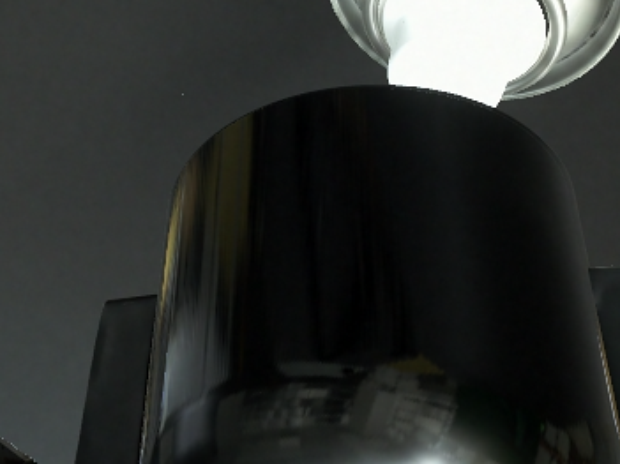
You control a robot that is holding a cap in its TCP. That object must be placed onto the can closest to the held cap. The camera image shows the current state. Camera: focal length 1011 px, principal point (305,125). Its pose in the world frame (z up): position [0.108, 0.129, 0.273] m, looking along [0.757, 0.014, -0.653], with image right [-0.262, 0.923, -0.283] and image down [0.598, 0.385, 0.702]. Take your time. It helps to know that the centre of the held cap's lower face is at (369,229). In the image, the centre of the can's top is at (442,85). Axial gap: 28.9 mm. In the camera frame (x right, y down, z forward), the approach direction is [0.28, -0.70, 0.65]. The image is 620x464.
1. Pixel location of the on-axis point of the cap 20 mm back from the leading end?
(375,363)
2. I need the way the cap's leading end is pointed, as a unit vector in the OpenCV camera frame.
[0.01, -0.72, 0.70]
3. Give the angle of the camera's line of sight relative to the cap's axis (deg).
52
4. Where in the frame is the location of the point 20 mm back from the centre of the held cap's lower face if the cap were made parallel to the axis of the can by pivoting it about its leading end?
(328,359)
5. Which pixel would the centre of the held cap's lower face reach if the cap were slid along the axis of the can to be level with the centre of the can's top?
(416,81)
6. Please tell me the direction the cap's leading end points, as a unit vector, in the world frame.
[0.10, -0.26, -0.96]
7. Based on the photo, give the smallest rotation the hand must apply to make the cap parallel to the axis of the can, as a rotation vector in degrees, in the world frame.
[15, 6, 0]
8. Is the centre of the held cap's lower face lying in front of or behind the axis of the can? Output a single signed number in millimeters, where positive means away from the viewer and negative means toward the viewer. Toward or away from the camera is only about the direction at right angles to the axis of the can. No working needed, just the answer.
0.7
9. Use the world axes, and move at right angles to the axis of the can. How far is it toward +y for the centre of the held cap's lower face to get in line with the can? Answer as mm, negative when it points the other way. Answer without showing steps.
3.8
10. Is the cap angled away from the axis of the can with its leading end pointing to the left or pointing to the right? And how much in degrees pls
16° left
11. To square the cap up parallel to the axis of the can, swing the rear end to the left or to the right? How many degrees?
16° left
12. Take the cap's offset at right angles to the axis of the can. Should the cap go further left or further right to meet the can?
right
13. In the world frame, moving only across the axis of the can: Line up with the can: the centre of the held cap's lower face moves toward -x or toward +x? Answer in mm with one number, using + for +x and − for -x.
-1.4
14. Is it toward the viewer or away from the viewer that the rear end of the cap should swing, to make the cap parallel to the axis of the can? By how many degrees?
3° away
